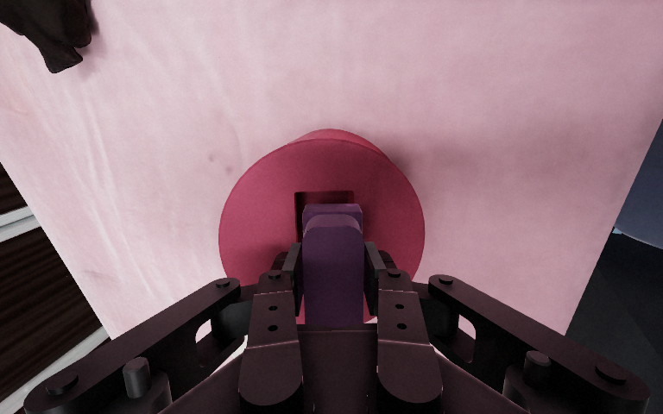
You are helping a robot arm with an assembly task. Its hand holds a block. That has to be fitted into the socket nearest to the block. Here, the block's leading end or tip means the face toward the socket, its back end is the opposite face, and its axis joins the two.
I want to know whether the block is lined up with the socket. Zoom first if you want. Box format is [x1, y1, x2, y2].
[220, 150, 430, 360]
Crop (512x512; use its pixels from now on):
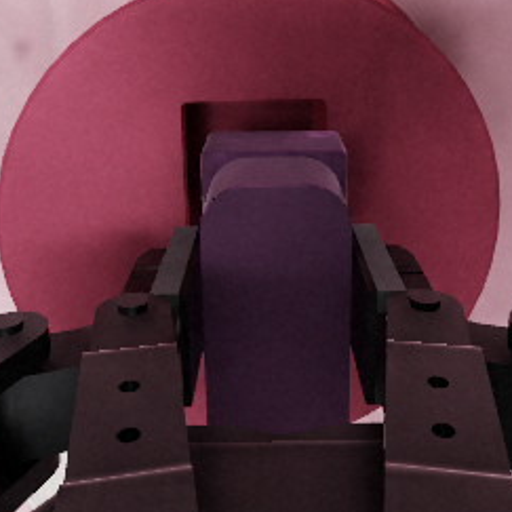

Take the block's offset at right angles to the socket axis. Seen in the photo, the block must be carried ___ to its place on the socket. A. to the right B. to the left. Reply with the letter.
B

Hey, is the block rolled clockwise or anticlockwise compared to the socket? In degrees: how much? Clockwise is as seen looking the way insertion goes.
0 deg

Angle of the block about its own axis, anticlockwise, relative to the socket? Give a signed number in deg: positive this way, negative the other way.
0

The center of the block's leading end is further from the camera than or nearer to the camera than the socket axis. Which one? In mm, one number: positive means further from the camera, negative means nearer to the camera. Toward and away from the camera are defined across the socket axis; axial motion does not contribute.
6.0

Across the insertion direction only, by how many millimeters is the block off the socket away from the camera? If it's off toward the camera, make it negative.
+6.0 mm

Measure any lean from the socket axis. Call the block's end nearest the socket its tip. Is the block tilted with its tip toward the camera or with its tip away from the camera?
It's tilted 2° with its tip away from the camera.

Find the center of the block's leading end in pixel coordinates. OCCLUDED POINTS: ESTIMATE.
[274, 254]

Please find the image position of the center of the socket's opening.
[256, 230]

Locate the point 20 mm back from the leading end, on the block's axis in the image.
[275, 290]

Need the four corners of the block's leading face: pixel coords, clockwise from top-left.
[207, 132], [339, 130], [336, 367], [214, 368]

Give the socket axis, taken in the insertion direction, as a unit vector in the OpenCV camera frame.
[-0.09, -0.24, 0.97]

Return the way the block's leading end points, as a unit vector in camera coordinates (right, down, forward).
[-0.01, -0.23, 0.97]

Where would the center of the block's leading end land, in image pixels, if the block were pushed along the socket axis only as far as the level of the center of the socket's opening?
[273, 249]
